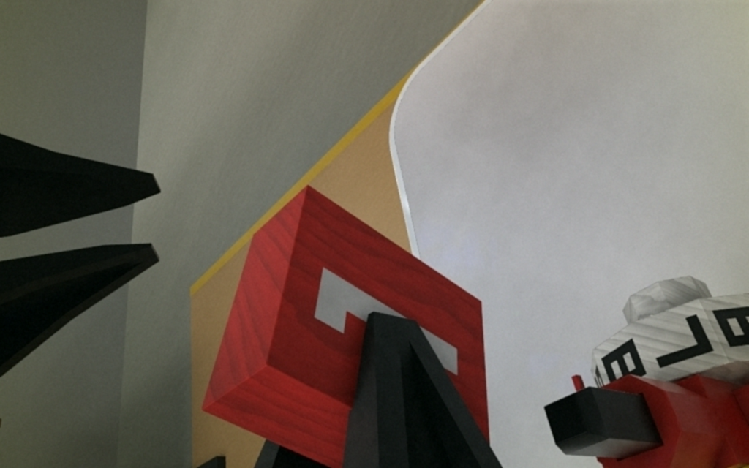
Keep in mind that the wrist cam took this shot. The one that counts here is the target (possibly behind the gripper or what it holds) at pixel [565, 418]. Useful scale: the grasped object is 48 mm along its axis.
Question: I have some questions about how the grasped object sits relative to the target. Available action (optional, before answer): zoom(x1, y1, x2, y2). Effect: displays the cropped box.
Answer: zoom(330, 138, 660, 468)
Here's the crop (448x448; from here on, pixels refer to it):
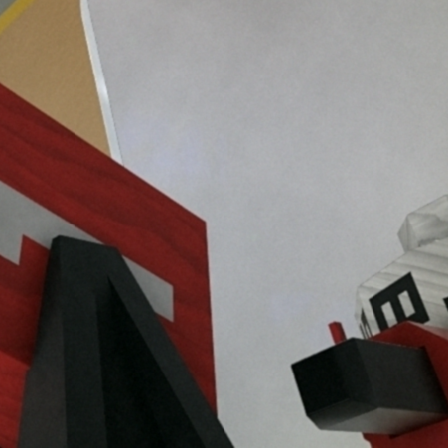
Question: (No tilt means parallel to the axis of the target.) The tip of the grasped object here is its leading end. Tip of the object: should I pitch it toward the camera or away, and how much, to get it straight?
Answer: Away, 6°
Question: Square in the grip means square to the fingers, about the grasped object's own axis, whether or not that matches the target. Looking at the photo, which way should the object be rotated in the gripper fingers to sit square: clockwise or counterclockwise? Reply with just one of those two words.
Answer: clockwise
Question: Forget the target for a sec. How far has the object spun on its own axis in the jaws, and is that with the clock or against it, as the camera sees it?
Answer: 5 degrees against the clock
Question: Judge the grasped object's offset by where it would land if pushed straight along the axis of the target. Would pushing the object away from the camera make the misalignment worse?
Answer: Yes
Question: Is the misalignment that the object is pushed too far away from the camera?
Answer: Yes
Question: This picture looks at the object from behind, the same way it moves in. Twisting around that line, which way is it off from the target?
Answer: Counterclockwise.
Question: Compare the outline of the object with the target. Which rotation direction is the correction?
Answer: Clockwise
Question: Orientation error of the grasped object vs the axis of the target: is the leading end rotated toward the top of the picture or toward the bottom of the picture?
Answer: down
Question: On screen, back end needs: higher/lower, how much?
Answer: Lower, 17°
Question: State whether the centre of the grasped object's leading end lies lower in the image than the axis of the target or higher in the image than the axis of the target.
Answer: higher
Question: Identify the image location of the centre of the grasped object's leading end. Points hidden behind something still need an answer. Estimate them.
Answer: x=166, y=351
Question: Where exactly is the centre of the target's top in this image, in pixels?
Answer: x=319, y=380
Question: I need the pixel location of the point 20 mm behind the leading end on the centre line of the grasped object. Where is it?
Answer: x=67, y=295
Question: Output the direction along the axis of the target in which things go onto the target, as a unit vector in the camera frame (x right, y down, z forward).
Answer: [0.76, 0.24, 0.60]
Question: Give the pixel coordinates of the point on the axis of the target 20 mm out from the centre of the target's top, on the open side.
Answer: x=241, y=371
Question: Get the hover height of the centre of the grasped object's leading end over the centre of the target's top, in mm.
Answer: 28.1
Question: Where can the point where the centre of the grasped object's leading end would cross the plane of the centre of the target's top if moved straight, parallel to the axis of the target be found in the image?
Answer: x=279, y=365
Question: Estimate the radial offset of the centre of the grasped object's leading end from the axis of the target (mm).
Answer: 8.1
